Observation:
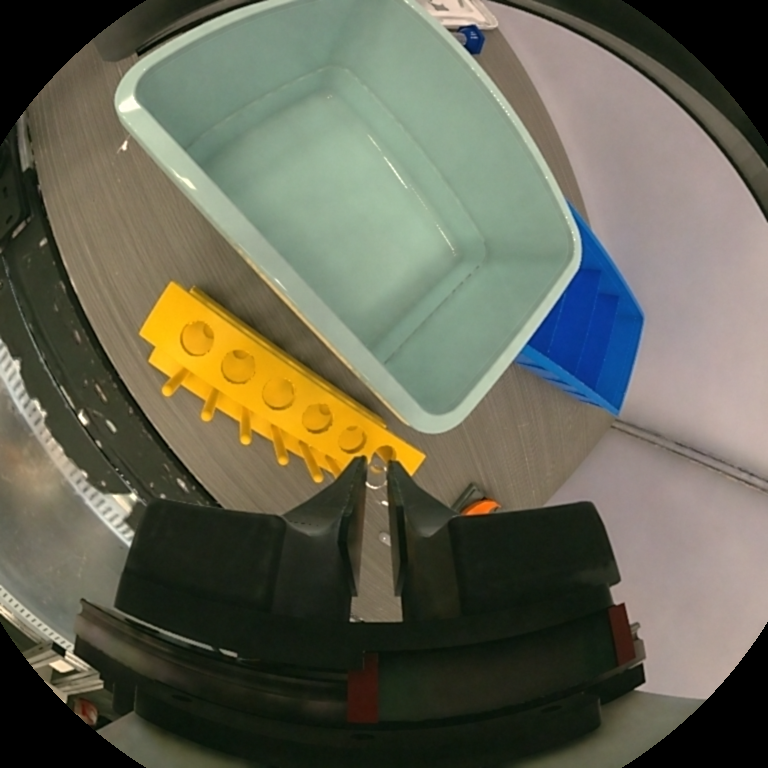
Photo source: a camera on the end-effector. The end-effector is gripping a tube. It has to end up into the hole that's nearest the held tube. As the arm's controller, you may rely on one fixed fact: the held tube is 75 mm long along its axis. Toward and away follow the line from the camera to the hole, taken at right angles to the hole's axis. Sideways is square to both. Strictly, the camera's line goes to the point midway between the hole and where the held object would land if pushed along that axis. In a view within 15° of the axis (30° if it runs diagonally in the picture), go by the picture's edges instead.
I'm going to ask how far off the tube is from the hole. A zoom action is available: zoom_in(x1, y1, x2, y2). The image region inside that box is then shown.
zoom_in(300, 400, 430, 530)
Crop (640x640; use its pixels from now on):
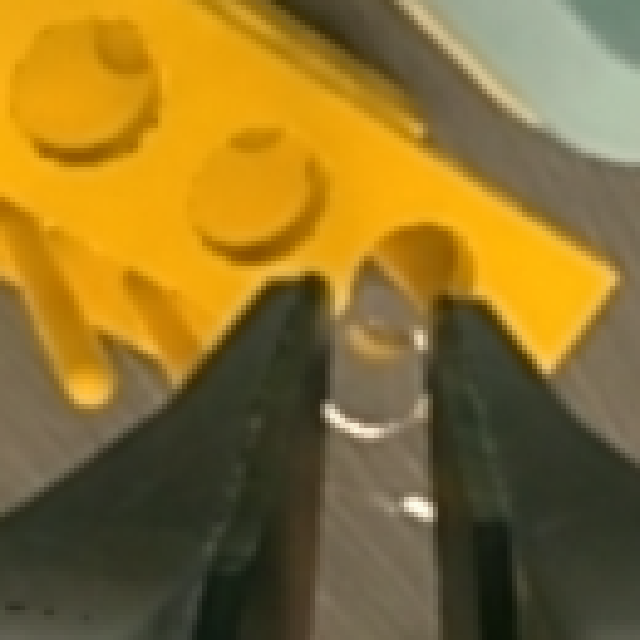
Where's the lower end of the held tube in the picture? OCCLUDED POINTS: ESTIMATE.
[379, 325]
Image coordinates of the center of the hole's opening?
[414, 285]
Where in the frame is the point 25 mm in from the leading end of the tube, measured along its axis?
[378, 337]
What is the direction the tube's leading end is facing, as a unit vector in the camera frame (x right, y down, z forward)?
[-0.02, 0.20, 0.98]
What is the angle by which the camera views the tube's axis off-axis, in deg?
3.6
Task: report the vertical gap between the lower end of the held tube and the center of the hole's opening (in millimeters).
19
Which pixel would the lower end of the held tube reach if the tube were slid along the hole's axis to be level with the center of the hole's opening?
[331, 270]
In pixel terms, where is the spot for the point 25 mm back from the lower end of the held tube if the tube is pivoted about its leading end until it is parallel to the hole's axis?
[455, 411]
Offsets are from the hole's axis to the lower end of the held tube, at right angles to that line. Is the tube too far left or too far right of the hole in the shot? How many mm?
Left, 8 mm
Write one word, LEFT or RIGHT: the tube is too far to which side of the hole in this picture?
LEFT
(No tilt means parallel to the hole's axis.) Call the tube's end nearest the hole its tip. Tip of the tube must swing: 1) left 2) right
1
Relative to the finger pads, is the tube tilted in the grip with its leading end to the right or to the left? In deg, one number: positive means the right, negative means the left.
-0.1
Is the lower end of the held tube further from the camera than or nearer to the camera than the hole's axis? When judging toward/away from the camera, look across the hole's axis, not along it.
nearer
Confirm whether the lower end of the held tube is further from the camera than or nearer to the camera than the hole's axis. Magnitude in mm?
13 mm nearer
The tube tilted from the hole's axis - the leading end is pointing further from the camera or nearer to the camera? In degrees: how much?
34.6° further
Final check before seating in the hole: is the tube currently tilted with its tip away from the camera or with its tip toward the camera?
It is tilted with its tip 34.6° away from the camera.
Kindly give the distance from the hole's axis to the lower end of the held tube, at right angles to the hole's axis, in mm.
15
